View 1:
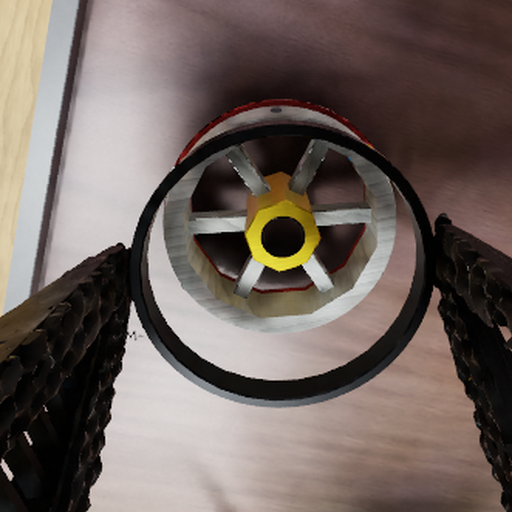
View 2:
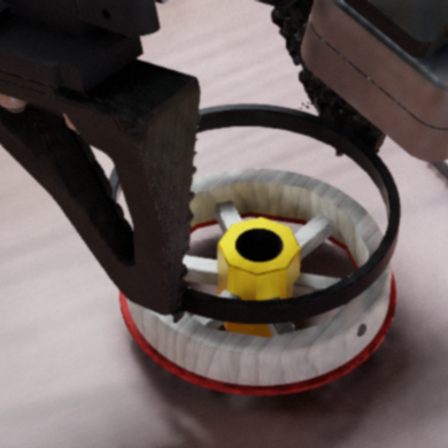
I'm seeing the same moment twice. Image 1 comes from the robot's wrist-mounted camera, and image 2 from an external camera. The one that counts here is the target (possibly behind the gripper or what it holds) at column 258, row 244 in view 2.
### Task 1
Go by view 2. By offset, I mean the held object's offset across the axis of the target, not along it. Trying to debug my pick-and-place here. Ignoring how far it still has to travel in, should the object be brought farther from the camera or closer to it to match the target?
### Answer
Closer
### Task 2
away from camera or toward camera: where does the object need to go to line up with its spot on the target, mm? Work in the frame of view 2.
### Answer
toward camera, 2 mm
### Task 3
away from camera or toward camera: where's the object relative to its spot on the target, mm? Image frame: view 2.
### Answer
away from camera, 2 mm
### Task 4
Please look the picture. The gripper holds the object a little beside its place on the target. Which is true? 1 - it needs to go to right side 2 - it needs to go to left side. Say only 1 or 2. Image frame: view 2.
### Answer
1
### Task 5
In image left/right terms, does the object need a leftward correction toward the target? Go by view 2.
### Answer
No
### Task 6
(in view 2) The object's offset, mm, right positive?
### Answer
-2 mm
